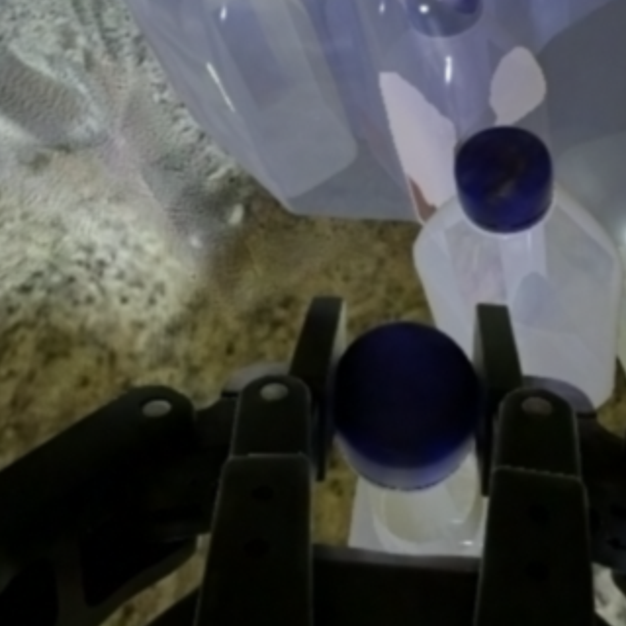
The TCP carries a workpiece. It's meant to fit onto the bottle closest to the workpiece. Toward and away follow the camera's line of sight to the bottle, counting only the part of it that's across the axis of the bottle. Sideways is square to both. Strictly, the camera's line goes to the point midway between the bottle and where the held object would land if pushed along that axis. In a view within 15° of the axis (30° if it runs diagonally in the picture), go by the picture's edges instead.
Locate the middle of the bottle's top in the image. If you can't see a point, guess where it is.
(421, 482)

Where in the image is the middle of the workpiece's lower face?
(404, 419)

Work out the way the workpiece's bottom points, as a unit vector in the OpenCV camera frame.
[0.06, 0.62, 0.78]

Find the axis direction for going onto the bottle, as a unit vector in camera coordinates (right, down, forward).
[0.22, 0.62, 0.75]

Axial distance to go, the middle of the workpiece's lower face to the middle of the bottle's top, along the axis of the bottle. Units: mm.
23 mm

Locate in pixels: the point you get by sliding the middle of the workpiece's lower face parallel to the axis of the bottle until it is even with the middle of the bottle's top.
(421, 452)

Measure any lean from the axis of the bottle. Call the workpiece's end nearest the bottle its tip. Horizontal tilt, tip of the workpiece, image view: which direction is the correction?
Right

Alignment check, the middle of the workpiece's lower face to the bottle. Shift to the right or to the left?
Left

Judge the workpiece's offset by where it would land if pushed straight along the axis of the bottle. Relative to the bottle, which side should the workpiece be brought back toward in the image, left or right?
Left

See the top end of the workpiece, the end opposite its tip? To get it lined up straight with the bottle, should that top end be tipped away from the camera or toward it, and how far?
Away from the camera, 5 degrees.

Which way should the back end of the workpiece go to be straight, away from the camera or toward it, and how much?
Away from the camera, 5 degrees.

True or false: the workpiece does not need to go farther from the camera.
True

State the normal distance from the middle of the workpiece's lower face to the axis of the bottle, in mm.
7 mm
